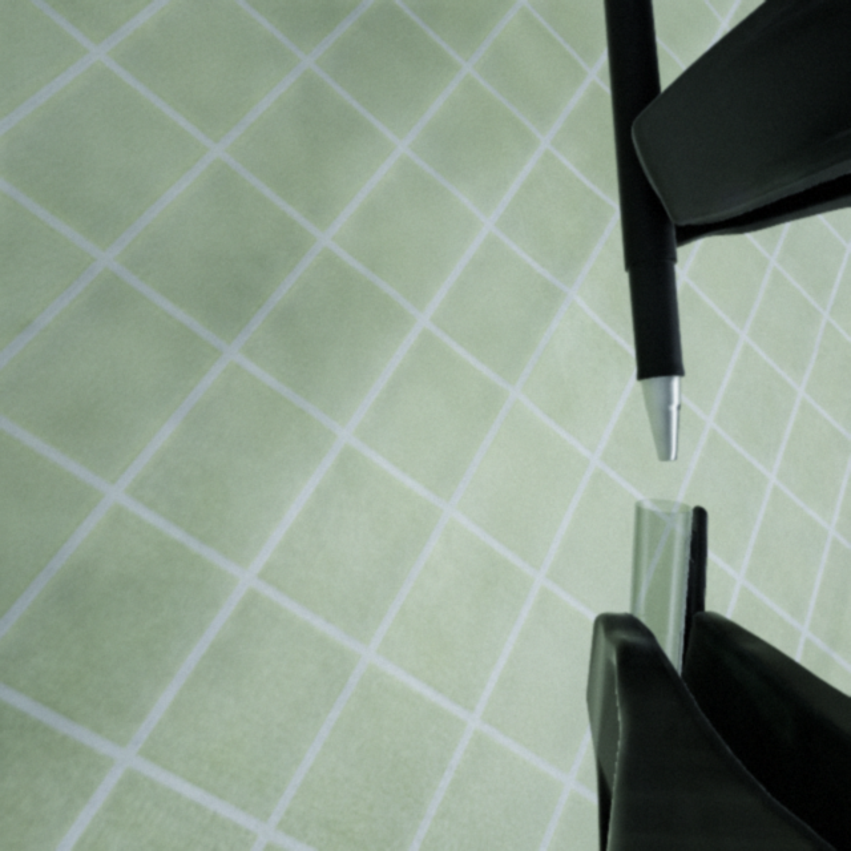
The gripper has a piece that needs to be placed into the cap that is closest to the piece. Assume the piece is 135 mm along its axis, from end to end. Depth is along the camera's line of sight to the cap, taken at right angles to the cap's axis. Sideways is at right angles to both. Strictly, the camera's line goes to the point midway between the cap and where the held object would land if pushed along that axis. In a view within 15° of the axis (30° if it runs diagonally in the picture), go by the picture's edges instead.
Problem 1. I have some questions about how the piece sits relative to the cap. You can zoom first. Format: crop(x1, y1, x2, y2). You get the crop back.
crop(560, 290, 850, 580)
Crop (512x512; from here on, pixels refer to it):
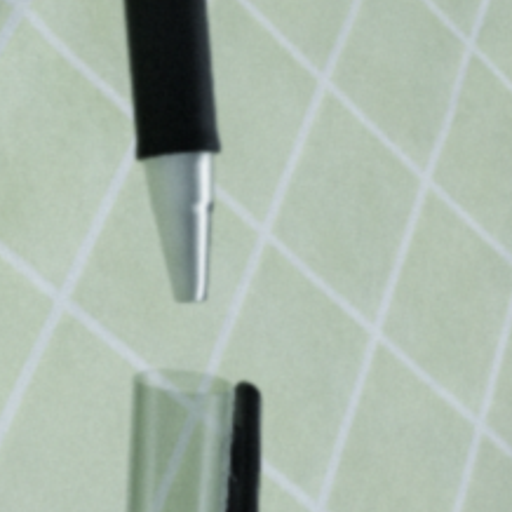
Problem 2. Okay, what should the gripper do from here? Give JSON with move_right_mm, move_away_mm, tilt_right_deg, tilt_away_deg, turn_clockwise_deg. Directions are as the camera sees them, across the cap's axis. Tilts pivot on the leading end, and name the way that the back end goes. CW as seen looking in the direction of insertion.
{"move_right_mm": -0.3, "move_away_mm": -3.2, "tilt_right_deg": 8, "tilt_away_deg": -8, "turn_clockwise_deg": 0}
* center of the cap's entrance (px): [182, 381]
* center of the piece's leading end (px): [190, 302]
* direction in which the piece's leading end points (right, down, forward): [0.06, 1.00, -0.05]
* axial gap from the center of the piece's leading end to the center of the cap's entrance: 8 mm
